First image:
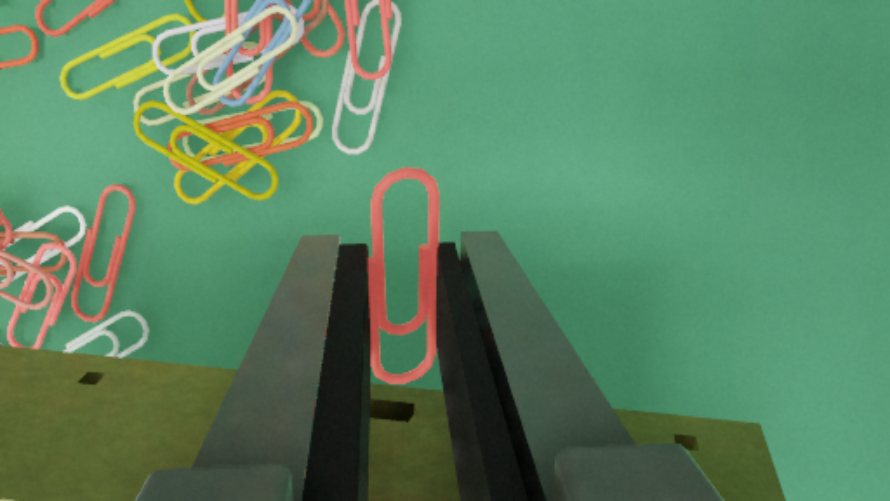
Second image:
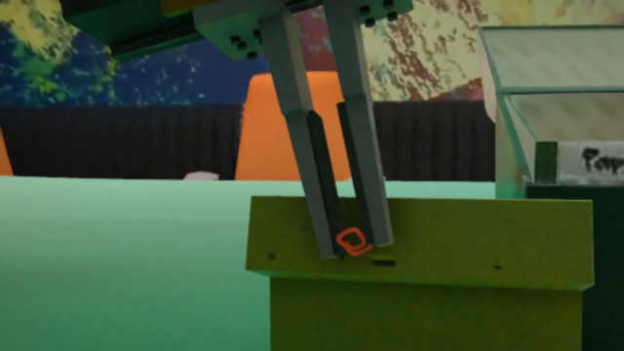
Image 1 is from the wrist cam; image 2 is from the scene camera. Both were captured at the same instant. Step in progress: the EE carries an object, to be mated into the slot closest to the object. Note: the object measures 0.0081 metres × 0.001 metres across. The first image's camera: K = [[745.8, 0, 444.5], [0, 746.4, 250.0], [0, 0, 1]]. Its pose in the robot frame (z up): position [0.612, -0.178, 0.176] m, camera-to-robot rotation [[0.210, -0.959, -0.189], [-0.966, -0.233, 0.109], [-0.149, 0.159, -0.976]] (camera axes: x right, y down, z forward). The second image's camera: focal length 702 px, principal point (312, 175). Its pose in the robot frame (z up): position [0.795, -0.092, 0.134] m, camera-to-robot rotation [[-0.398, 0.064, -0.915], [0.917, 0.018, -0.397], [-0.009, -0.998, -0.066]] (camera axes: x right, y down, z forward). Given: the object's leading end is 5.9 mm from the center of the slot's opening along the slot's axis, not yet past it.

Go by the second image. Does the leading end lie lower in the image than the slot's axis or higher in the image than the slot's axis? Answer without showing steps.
higher

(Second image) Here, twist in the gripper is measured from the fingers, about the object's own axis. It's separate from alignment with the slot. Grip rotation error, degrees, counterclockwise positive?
+15°

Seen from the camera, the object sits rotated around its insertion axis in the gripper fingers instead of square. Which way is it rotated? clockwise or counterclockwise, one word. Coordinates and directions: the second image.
counterclockwise

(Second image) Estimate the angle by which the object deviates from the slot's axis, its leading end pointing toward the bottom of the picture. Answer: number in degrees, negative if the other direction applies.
5

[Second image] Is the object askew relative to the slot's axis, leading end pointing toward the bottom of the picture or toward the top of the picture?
down

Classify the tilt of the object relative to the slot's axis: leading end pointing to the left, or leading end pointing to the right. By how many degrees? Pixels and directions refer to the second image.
1 degree right

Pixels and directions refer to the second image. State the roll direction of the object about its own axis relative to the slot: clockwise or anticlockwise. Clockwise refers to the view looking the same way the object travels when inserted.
anticlockwise

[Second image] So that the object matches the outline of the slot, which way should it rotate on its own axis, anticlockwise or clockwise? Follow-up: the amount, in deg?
29 degrees clockwise
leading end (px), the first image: (404, 382)
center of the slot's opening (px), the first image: (372, 408)
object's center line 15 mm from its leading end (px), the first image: (402, 275)
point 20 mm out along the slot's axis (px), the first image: (365, 265)
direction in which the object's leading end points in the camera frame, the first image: [-0.02, 0.85, 0.52]
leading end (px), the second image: (363, 251)
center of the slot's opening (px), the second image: (380, 260)
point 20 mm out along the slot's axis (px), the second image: (370, 252)
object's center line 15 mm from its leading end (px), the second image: (354, 241)
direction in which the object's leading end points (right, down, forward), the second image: [0.25, 0.31, 0.92]
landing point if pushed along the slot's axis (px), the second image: (366, 253)
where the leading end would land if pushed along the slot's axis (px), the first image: (405, 422)

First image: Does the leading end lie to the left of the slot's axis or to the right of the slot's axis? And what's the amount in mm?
4 mm right

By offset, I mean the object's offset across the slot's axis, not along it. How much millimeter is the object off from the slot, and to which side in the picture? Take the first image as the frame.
4 mm to the right
